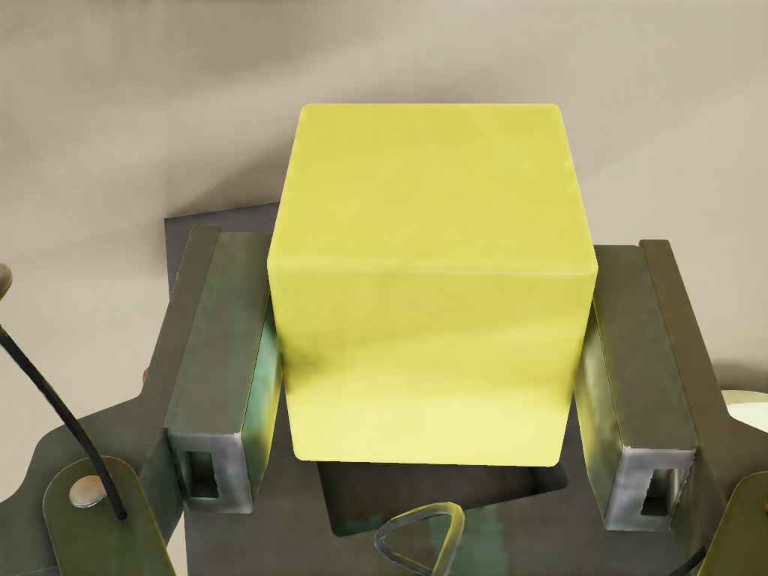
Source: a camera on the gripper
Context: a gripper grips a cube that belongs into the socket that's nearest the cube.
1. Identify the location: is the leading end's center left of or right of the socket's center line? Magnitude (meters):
0.000 m
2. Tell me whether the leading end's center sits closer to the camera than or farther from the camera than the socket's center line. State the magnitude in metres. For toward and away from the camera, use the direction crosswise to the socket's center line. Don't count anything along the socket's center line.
closer, 0.010 m
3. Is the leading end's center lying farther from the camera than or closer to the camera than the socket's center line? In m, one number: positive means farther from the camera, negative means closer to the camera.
-0.010
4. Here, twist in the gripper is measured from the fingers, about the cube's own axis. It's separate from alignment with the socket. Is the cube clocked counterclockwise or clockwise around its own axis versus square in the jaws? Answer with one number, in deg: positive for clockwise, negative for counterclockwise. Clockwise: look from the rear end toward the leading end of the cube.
0
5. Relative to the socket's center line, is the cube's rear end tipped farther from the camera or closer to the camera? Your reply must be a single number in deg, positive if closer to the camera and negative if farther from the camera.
1
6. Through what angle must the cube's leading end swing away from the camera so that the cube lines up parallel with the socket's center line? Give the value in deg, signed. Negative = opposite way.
-1
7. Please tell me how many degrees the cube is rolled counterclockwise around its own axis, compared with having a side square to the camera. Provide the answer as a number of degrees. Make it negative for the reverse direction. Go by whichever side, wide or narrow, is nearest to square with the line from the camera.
1
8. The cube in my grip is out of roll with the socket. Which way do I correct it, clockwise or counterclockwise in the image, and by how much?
Counterclockwise, by 16°.
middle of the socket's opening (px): (422, 420)
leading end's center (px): (425, 371)
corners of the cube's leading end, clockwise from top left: (319, 291), (533, 293), (558, 470), (294, 465)
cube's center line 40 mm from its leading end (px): (429, 216)
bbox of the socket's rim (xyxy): [294, 327, 571, 539]
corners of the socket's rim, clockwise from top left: (294, 363), (492, 327), (571, 486), (333, 539)
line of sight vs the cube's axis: 43°
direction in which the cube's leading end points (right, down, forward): [0.02, 0.75, 0.66]
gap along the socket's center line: 0.027 m
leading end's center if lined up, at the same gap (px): (424, 337)
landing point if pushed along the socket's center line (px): (424, 454)
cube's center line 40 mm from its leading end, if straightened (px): (428, 213)
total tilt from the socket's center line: 1°
